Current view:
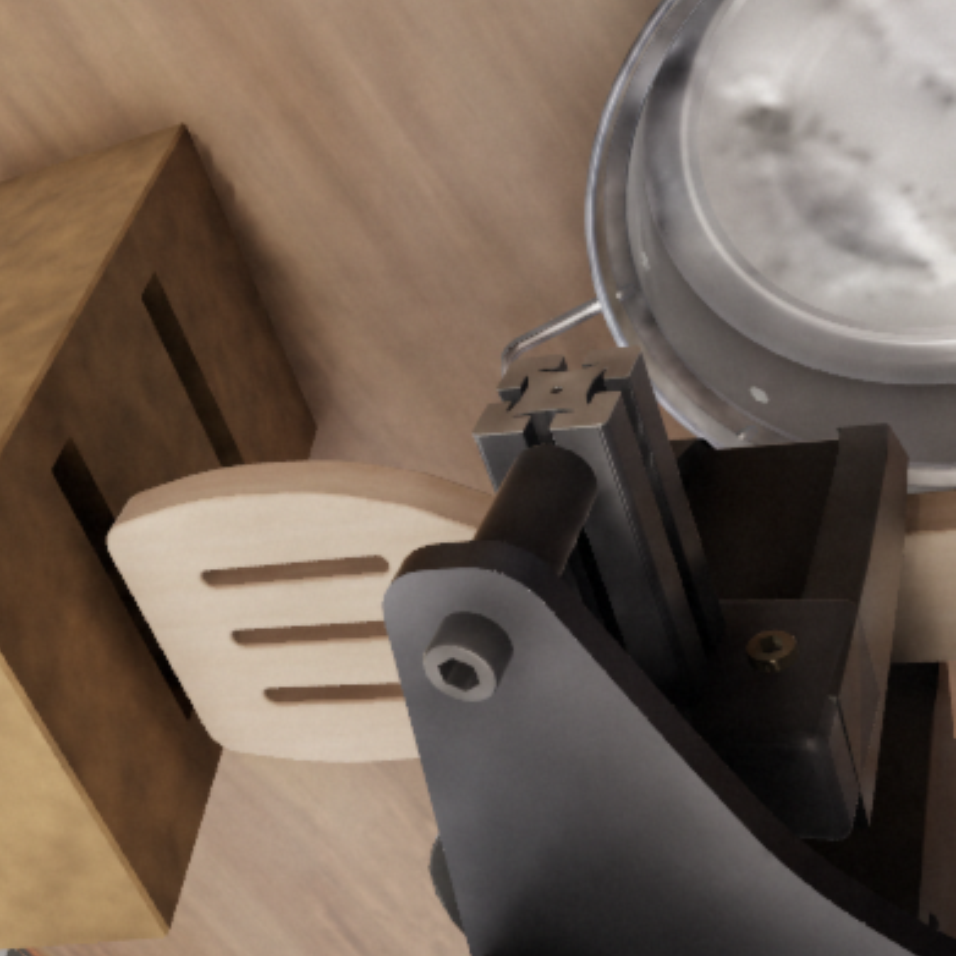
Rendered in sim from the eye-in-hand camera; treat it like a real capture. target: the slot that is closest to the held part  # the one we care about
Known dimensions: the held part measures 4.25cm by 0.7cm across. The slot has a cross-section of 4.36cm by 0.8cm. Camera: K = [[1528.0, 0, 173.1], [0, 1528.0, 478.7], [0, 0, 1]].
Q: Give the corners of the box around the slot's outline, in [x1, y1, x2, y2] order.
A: [50, 434, 201, 722]

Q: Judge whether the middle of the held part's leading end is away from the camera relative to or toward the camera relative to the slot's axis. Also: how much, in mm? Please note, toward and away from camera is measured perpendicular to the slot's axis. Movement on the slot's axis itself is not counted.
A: toward, 2 mm

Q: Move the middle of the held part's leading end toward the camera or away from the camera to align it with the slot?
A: away

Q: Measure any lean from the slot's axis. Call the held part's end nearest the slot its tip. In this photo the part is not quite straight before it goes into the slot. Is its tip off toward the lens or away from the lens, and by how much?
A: Away from the lens, 7°

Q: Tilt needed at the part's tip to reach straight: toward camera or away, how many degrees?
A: Toward, 7°

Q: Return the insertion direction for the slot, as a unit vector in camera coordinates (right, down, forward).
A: [-0.89, 0.19, 0.42]

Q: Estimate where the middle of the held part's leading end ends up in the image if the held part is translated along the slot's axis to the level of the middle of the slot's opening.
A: (131, 633)

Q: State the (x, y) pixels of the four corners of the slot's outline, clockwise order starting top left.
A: (69, 434), (201, 682), (188, 722), (50, 471)

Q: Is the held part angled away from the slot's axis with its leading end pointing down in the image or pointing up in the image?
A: up

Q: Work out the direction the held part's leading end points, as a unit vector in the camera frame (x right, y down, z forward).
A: [-0.84, 0.11, 0.54]

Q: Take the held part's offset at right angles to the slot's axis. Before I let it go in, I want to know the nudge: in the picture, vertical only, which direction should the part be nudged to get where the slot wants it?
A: Up

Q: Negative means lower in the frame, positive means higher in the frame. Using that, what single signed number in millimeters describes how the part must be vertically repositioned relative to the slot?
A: +6 mm

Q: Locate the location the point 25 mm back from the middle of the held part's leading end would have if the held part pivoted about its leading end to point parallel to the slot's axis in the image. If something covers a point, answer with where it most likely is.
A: (349, 596)

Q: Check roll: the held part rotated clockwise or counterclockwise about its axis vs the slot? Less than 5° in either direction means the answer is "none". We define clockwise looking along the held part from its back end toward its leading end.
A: none

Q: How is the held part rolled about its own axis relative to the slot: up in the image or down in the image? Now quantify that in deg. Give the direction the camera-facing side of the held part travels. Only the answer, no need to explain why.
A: up, 1°

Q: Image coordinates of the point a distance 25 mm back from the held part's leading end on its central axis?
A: (341, 615)

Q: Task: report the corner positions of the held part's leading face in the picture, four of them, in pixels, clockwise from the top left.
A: (120, 499), (230, 710), (211, 747), (97, 534)

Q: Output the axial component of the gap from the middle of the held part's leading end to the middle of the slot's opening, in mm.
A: 5 mm

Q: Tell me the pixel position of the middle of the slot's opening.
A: (131, 583)

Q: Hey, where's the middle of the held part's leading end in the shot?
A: (167, 627)

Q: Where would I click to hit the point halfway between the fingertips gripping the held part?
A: (787, 567)
